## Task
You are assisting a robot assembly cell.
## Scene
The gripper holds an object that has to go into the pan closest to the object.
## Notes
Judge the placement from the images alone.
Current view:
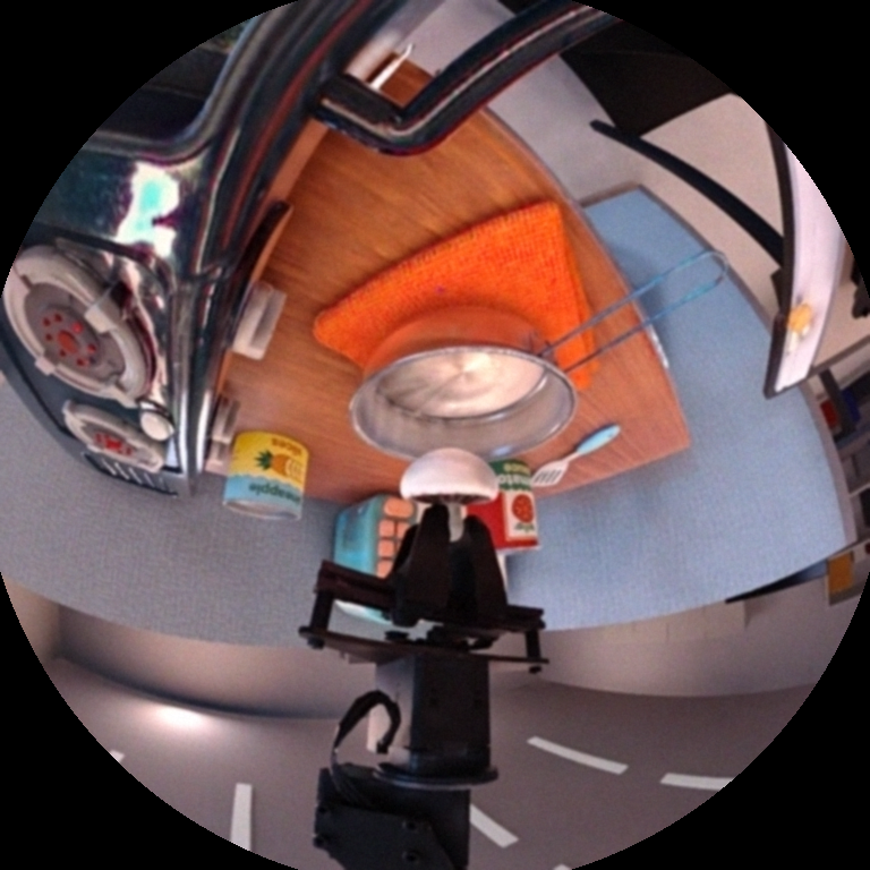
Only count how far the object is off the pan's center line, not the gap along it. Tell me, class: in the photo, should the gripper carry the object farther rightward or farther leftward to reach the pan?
It should carry it farther rightward.

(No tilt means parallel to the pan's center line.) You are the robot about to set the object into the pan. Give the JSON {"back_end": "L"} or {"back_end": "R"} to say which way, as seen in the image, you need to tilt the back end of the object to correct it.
{"back_end": "R"}

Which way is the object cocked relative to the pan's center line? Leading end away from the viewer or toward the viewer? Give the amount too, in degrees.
Toward, 7°

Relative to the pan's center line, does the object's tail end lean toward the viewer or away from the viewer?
Away

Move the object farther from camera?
No
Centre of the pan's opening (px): (462, 424)
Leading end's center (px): (449, 449)
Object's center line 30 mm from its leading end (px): (449, 512)
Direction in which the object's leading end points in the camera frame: [0.02, -0.94, 0.33]
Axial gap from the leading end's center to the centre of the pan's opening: 4.6 mm
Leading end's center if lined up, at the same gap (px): (463, 433)
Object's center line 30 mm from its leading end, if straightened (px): (452, 511)
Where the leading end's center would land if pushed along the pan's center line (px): (449, 440)
